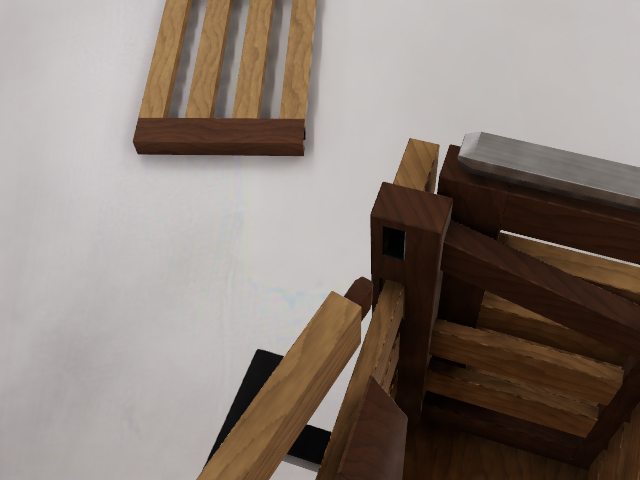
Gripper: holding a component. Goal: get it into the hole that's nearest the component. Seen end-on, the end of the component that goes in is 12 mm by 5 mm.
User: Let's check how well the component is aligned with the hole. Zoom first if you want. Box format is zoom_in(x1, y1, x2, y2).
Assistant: zoom_in(130, 90, 480, 440)
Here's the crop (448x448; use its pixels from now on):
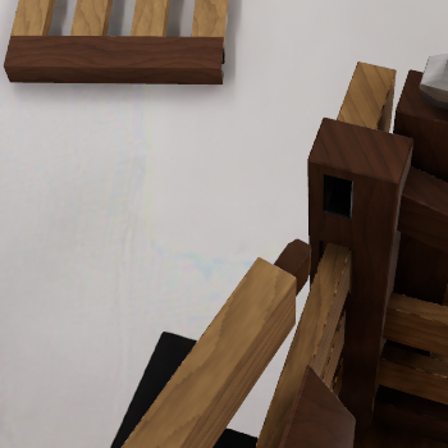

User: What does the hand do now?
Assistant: Swing the component's back end 13.7 deg to the right and 2.4 deg toward the viewer, pivoting on its leading end. Shift the component 2.8 mm to the right and 1.7 mm away from the viewer. Then slide it straight in.

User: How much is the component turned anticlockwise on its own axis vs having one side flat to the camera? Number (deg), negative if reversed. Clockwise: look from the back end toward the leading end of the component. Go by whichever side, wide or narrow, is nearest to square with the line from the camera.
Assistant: 14.7

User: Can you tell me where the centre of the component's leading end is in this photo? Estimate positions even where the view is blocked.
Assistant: (304, 253)

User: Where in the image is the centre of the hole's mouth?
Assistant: (337, 197)

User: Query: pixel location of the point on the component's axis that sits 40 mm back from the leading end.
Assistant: (195, 409)

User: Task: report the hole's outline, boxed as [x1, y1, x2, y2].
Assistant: [324, 176, 351, 218]

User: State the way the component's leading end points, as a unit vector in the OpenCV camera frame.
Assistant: [0.55, -0.73, 0.42]

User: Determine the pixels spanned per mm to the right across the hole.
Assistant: 4.6

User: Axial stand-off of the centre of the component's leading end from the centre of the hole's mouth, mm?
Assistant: 16.5 mm

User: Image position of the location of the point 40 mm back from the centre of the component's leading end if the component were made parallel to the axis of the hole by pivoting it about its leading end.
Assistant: (240, 430)

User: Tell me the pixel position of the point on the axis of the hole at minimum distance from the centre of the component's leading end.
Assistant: (315, 261)

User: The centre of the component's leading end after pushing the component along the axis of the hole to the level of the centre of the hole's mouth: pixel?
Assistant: (327, 189)
